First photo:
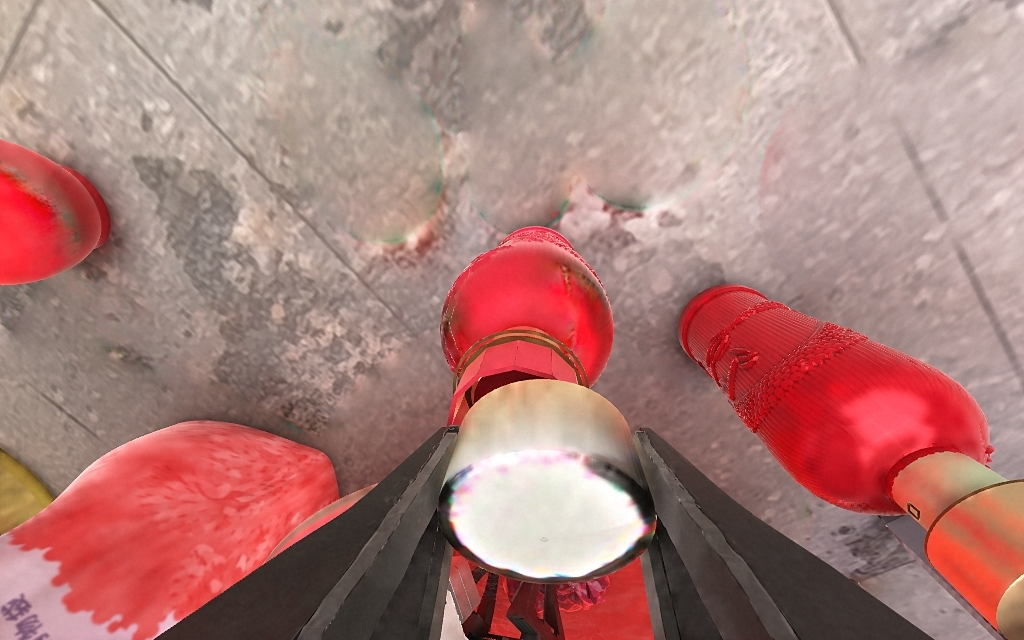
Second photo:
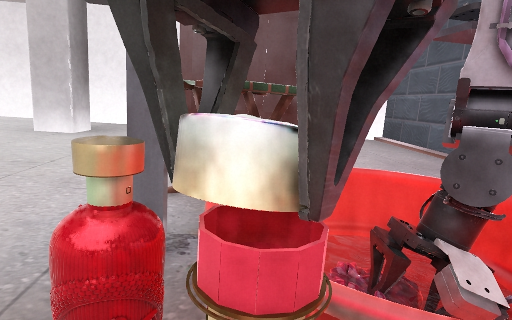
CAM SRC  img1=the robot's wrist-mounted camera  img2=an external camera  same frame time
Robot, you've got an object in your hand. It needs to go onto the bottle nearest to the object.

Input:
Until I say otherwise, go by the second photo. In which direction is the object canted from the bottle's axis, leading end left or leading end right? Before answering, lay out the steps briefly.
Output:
Leading end at (244, 195)
20 mm back along its center line: (254, 133)
If it were straight, that would be at (248, 133)
The difference has a component of 5.5 px right
At about 3.18 px/mm, that's 5.5 / 3.18 = 1.7 mm
Its tail end leans asin(1.7 / 20) = 5° that way, so its leading end points left
So: left

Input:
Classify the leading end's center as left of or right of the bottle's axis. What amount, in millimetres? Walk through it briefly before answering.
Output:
Leading end at (244, 195), bottle at (263, 220)
Gap along the axis ≈ 6.4 mm
Pushed straight on, it lands at (243, 214)
Its miss has a component of 20.3 px left
Scale that way ≈ 3.14 px/mm
Offset = 20.3 / 3.14 = 6.5 mm
So: left, 6.5 mm

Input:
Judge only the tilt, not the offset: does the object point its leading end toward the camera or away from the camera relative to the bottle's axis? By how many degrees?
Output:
toward, 8°

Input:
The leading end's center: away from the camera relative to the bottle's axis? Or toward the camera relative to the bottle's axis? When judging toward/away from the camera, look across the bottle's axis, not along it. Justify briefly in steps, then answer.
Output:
The second photo: leading end at (244, 195), bottle at (263, 220)
The first photo: leading end at (543, 445), bottle at (515, 429)
Let g be the gap along the axis, d the offset away from the second photo's camera, and s the offset to the right in the second photo
s ≈ -6.5 mm
In the second photo it looks 7.5 mm out along the axis: 0.93 g + 0.37 d + 0.01 s = 7.5
In the first photo it looks 7.8 mm across the axis (right is positive): 0.64 d - 0.77 s = 7.8
Solving: g = 6.4 mm, d = 4.4 mm
So: away
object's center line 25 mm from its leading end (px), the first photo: (543, 540)
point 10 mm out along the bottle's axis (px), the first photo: (513, 453)
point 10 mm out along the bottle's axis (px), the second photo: (265, 189)
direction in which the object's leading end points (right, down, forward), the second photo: [-0.15, 0.99, 0.04]
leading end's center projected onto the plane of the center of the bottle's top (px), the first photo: (543, 431)
